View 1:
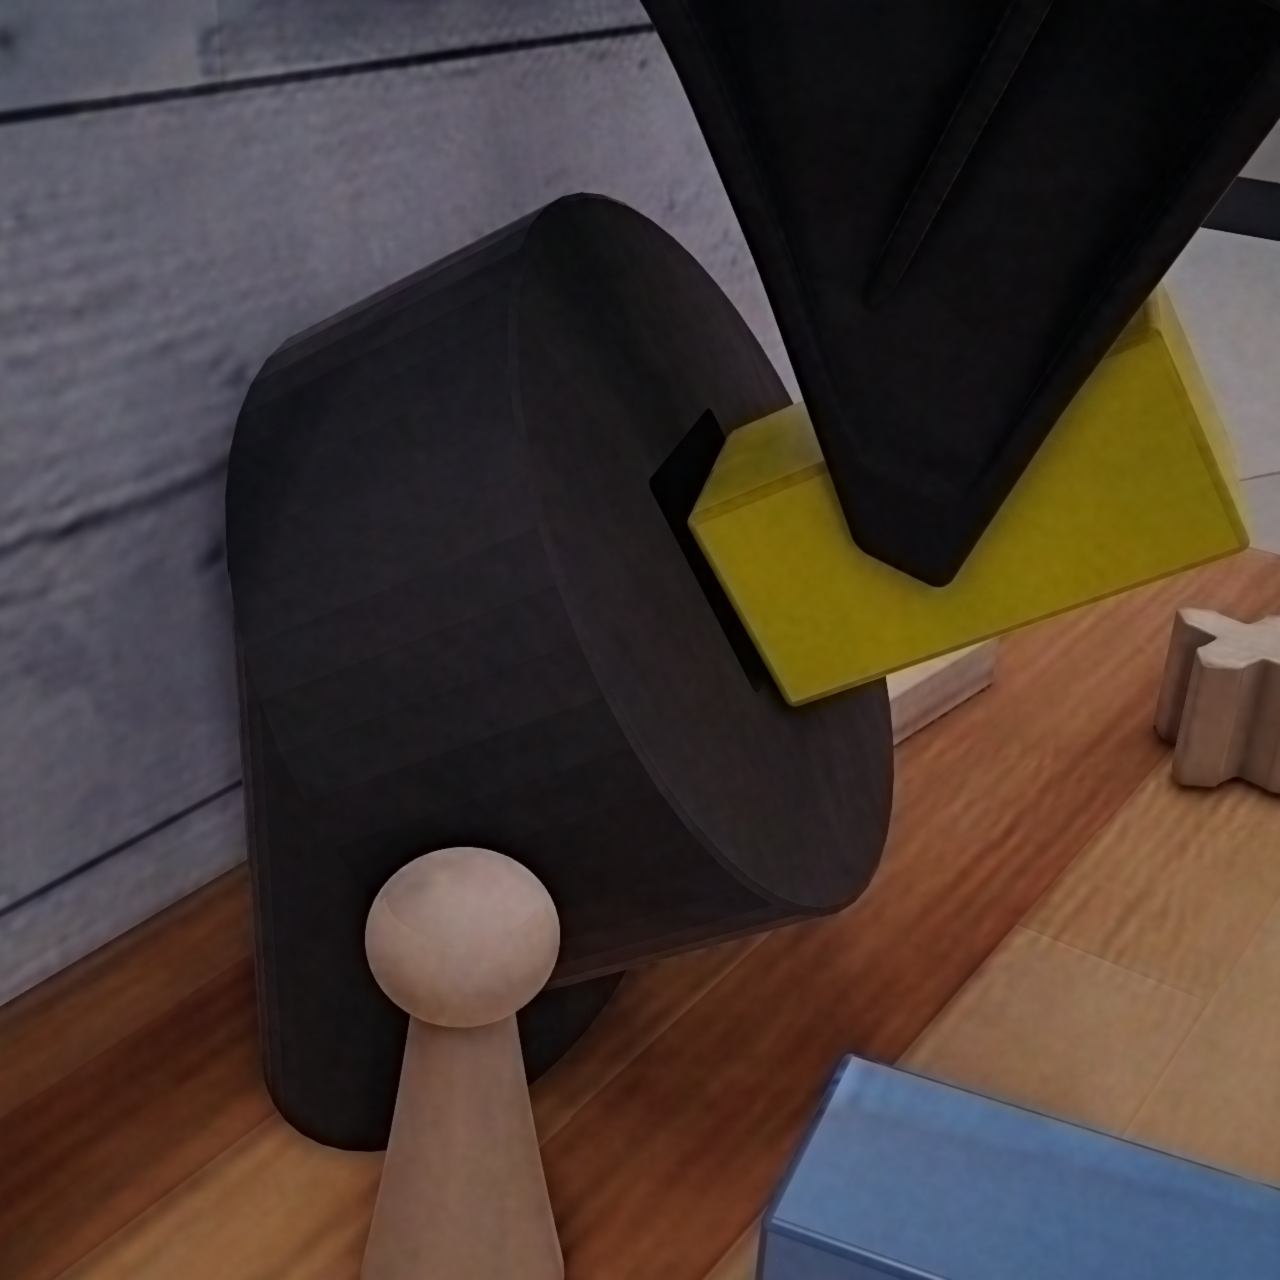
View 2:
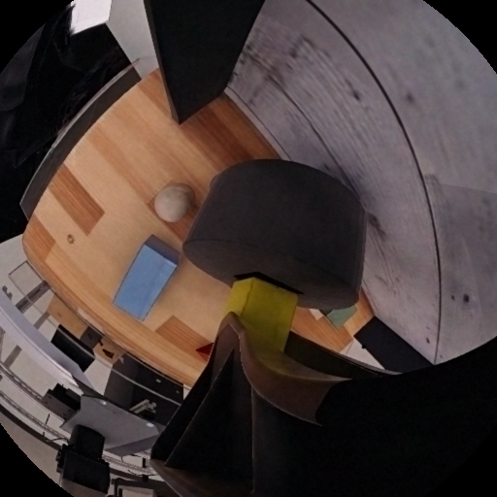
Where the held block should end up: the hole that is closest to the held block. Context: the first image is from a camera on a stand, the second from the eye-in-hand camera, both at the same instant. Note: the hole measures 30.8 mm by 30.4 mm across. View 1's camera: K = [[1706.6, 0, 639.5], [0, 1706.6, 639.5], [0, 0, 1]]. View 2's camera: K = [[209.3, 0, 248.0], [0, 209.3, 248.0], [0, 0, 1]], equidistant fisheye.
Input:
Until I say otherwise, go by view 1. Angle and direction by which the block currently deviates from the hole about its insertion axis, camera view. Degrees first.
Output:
5° counterclockwise

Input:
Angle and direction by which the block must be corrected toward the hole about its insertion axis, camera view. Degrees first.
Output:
5° clockwise

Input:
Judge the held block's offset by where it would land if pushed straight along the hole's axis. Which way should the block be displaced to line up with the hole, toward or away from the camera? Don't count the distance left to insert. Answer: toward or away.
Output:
toward

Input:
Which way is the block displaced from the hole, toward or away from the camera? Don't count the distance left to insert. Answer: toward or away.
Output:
away

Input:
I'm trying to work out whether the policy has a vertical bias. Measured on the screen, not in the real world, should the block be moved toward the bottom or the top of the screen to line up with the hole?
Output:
Top

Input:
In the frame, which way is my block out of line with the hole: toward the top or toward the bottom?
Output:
bottom

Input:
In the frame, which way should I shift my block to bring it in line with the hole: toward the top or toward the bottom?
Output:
top
